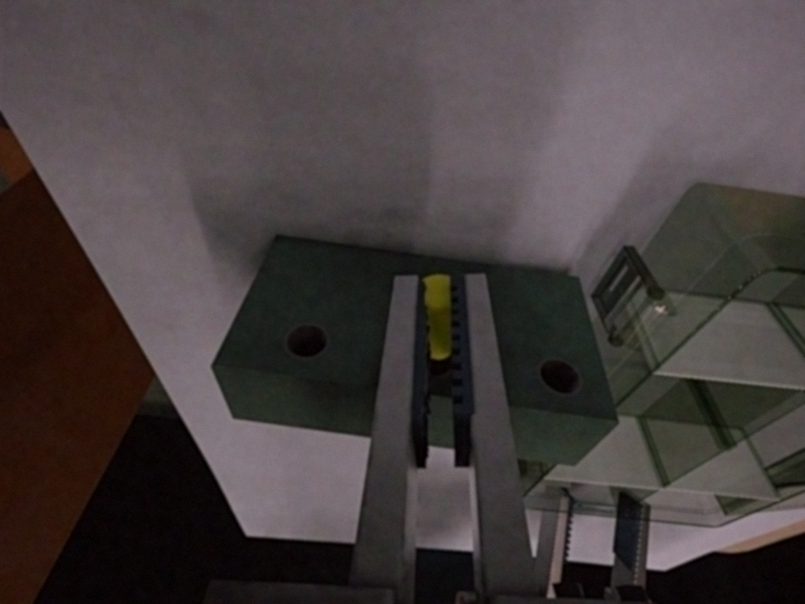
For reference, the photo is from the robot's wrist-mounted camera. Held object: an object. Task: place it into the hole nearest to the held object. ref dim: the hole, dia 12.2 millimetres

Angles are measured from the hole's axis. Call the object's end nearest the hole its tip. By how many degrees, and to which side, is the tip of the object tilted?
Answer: 8° to the right
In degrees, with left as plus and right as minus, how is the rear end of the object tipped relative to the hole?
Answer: +8°
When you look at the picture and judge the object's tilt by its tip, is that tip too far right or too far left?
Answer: The tip is too far right.
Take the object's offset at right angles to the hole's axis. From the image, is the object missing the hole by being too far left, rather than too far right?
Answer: No
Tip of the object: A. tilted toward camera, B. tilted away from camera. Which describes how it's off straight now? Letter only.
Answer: A
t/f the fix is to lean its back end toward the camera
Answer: true
